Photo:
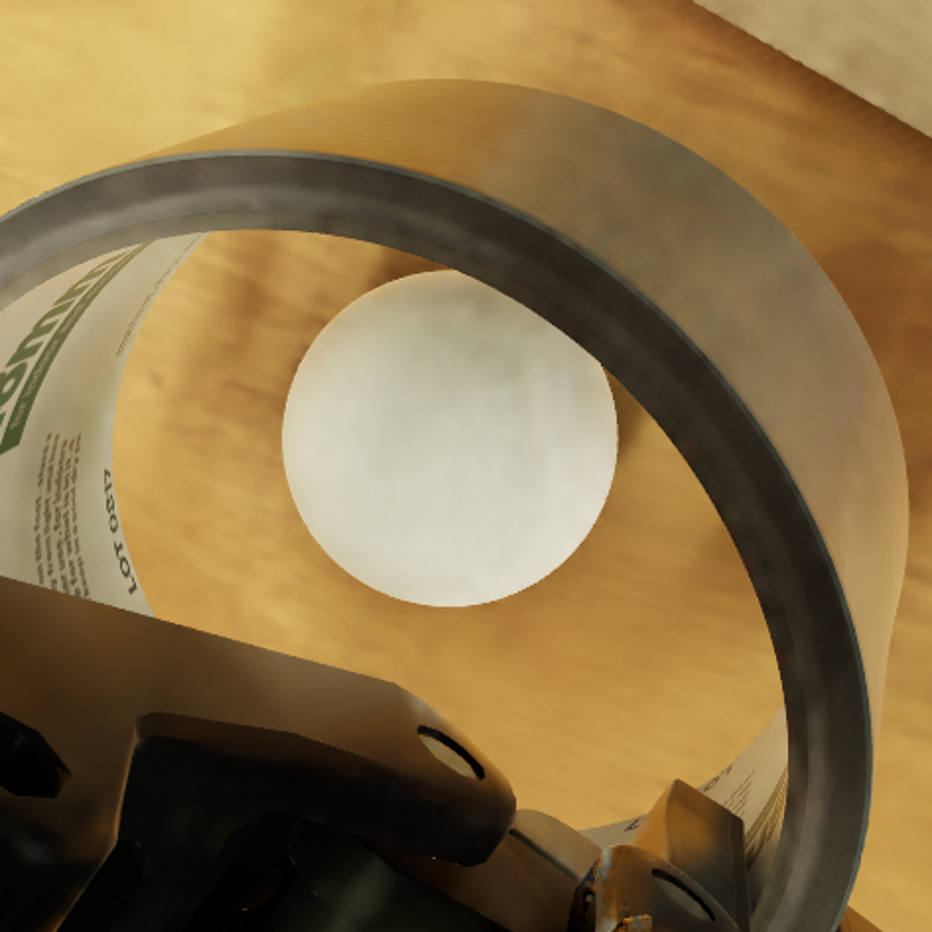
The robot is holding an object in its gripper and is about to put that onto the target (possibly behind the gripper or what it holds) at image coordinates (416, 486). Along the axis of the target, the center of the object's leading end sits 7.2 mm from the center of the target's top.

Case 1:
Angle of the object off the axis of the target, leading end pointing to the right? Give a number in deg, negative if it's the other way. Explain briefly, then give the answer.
Leading end at (460, 493)
30 mm back along its center line: (364, 600)
If it were straight, that would be at (397, 596)
The difference has a component of 33.5 px to the left
At about 10.94 px/mm, that's 33.5 / 10.94 = 3.1 mm
Its tail end leans asin(3.1 / 30) = 6° that way, so its leading end points to the right
Answer: +6
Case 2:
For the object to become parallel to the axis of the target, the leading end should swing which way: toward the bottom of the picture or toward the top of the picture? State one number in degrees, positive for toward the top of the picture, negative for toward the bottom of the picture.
-1
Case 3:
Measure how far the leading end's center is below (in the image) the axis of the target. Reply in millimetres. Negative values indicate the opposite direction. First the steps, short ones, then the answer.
Leading end at (460, 493), target at (416, 486)
Gap along the axis ≈ 7.2 mm
Pushed straight on, it lands at (473, 473)
Its miss has a component of 16.1 px toward the top of the picture
Scale that way ≈ 8.8 px/mm
Offset = 16.1 / 8.8 = 1.8 mm
Answer: -1.8
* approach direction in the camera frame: [0.15, -0.20, 0.97]
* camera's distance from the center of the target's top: 20.5 cm
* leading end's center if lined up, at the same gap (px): (401, 507)
